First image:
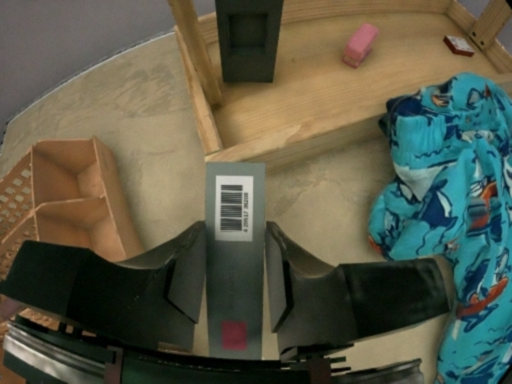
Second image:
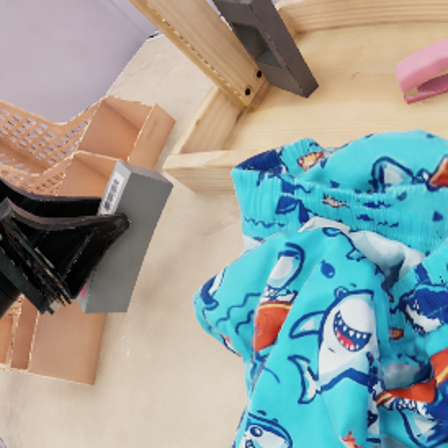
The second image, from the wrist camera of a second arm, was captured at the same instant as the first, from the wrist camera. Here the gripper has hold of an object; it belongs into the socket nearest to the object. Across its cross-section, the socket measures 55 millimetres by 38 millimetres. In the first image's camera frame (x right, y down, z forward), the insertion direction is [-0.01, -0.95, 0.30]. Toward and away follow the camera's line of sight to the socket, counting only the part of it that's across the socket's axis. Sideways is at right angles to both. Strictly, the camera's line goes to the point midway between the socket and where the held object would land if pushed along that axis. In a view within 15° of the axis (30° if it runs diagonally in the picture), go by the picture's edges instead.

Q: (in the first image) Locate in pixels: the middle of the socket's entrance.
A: (247,35)
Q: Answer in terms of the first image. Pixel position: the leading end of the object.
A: (237,168)
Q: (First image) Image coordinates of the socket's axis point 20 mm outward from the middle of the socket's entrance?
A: (247,47)
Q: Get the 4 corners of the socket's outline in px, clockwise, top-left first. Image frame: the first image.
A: (226,13), (268,13), (265,55), (229,55)
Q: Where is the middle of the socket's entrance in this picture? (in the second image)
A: (256,44)
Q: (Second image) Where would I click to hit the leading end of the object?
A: (146,172)
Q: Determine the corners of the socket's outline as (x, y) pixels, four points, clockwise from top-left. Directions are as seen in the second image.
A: (231,22), (255,27), (281,67), (257,59)
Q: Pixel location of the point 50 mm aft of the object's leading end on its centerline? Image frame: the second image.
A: (122,225)
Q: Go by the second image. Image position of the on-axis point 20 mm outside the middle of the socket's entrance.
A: (240,60)
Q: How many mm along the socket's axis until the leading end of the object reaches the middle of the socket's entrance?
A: 143.6 mm
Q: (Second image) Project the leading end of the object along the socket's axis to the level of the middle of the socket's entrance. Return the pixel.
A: (253,45)
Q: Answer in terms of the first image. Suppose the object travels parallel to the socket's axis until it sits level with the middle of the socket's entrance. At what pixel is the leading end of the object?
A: (242,36)
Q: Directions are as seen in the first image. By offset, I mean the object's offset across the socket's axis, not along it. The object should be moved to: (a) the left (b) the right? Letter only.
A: b
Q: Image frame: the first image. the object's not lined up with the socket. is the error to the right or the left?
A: to the left
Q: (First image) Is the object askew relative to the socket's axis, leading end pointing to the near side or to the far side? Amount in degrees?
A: near side, 14 degrees
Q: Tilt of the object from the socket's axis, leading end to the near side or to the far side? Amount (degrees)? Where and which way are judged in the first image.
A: near side, 14 degrees
